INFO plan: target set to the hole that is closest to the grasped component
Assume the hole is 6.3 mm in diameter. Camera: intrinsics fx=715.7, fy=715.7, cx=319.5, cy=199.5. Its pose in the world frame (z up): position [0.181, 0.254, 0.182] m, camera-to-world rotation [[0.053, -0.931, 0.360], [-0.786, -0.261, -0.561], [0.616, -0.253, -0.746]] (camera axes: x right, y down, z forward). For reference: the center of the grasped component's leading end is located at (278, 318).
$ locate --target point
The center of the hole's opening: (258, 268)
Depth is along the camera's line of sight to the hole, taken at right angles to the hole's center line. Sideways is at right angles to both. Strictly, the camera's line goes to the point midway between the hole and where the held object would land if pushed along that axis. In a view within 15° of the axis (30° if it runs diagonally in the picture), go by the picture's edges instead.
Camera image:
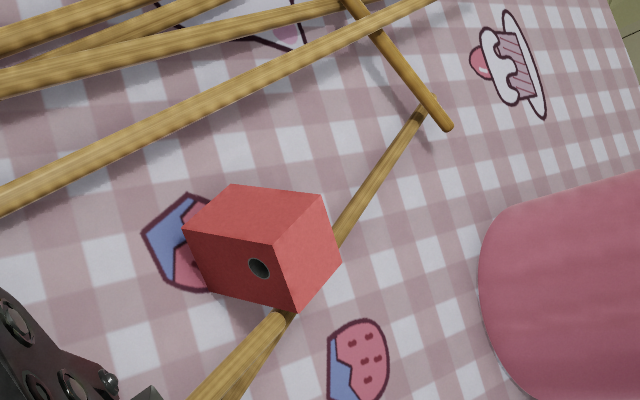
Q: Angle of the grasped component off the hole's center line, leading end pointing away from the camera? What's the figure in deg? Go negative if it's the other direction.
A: 11
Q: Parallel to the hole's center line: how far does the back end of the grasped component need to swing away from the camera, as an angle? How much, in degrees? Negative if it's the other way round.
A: 11
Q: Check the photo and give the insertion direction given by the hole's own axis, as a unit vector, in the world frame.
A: [0.78, -0.63, 0.00]
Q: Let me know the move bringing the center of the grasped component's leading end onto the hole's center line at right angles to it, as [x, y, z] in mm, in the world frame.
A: [6.7, 8.2, -7.3]
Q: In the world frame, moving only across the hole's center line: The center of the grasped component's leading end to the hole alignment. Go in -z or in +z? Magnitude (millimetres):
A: 7.3 mm -z
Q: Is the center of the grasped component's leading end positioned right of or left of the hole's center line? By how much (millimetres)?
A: 12.3 mm right
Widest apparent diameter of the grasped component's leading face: 21 px
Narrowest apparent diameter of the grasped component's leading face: 14 px
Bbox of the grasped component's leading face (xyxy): [270, 309, 287, 327]
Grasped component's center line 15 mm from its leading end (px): (245, 354)
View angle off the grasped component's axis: 49°
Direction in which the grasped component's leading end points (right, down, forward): [0.48, -0.43, 0.77]
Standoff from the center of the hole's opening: 9.0 mm
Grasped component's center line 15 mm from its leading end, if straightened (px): (242, 361)
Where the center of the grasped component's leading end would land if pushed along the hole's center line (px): (299, 295)
